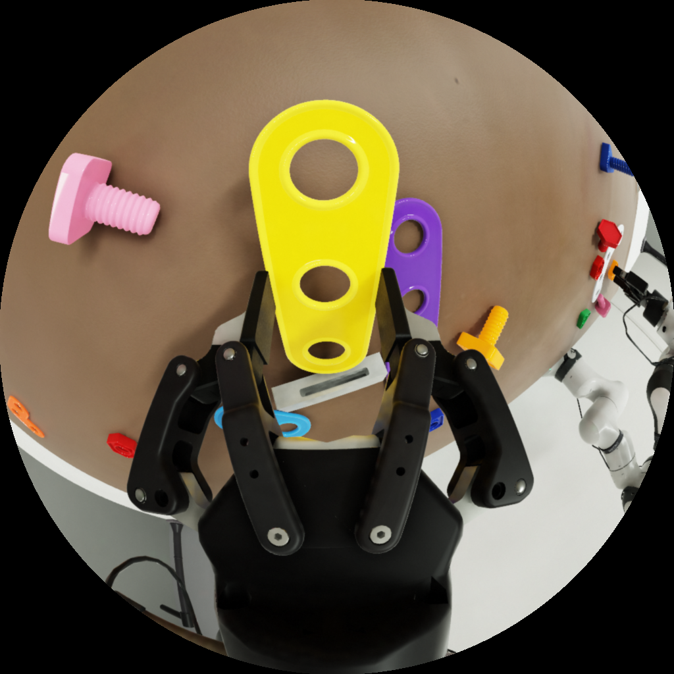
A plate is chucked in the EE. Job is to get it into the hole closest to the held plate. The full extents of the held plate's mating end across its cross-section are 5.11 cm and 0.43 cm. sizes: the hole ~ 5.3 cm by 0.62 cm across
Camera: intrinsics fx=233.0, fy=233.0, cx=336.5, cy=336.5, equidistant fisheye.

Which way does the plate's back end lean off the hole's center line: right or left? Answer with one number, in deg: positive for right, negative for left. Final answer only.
+4.9

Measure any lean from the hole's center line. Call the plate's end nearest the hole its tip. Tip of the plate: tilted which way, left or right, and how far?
4.9° to the left
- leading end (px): (327, 371)
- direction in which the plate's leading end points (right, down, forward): [-0.02, 0.63, 0.78]
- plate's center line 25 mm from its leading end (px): (326, 351)
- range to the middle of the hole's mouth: 17.0 cm

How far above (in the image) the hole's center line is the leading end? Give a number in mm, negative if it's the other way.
+7.3

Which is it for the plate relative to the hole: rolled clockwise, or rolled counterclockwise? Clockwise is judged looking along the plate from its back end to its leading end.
clockwise
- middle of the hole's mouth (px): (334, 382)

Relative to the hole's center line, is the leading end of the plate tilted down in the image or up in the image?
down
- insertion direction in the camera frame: [0.07, 0.37, 0.93]
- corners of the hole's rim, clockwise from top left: (298, 389), (367, 366), (370, 374), (301, 397)
